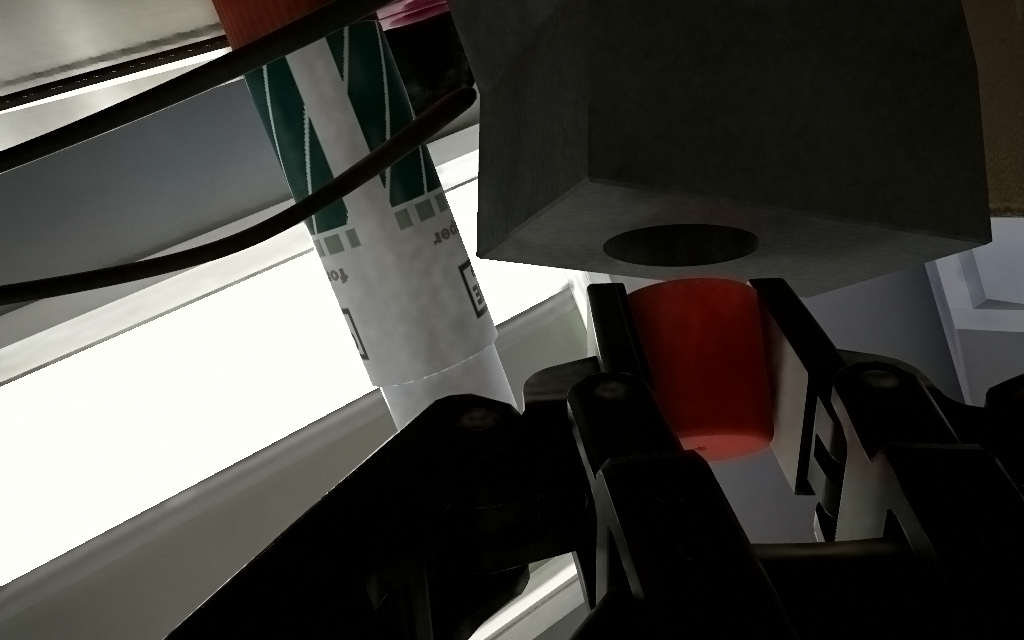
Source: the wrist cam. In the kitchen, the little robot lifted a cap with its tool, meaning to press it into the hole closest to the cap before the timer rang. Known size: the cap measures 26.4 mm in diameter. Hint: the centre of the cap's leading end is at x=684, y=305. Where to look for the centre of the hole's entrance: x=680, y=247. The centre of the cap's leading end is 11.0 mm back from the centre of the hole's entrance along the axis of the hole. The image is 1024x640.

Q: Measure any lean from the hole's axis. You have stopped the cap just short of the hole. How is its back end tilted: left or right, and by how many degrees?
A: Right, 5°

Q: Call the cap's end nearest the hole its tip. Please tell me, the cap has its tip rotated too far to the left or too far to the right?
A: Too far to the left.

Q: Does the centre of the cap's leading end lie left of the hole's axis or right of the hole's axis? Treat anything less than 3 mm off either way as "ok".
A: ok

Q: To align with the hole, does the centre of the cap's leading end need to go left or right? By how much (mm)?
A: 1 mm left

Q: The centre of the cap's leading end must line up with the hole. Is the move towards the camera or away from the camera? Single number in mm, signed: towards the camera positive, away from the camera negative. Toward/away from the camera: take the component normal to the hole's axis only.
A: 0

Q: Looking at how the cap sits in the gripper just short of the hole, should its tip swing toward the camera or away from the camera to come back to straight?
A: Its tip should swing 8° toward the camera.

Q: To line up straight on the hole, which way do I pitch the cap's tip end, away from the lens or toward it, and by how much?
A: Toward the lens, 8°
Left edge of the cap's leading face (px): x=612, y=312
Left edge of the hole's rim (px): x=602, y=249
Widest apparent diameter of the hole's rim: 158 px
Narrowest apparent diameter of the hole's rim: 43 px
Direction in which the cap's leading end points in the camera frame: [-0.04, -0.94, 0.35]
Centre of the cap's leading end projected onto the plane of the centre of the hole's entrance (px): x=683, y=246
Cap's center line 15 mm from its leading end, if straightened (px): x=686, y=387
